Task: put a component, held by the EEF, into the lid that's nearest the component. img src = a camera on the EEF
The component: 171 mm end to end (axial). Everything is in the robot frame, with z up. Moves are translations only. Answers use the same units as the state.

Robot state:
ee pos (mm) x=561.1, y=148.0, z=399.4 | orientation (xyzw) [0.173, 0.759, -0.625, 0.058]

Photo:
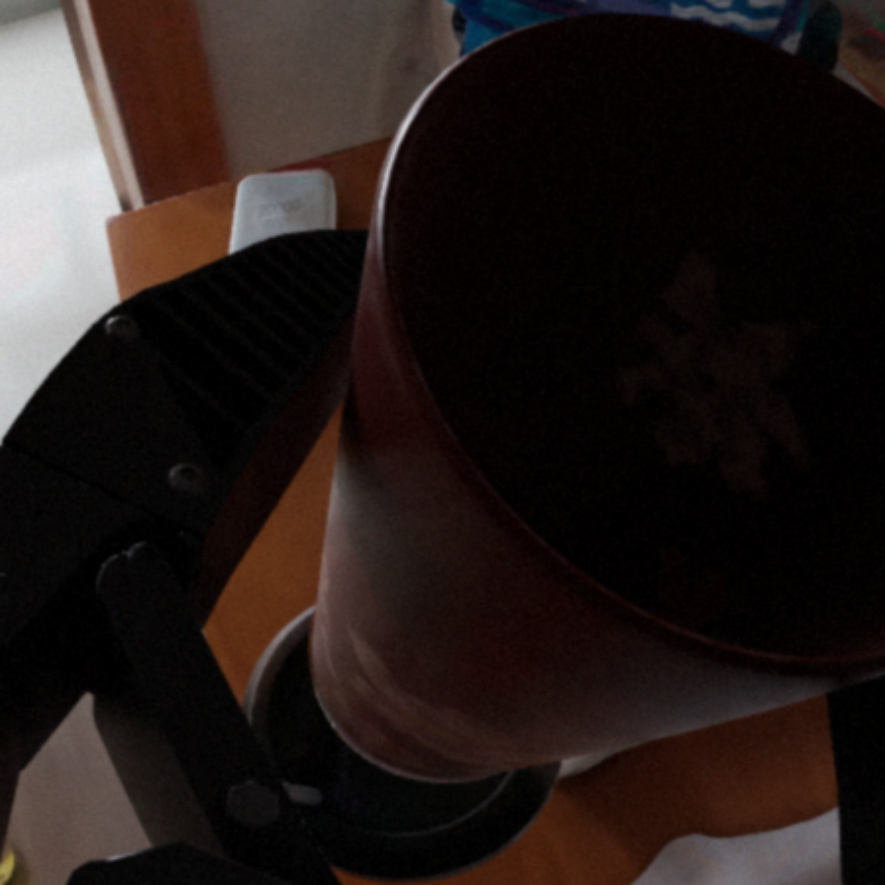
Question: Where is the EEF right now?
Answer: x=561.1, y=148.0, z=399.4
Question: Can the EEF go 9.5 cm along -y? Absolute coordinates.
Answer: x=561.1, y=53.0, z=399.4
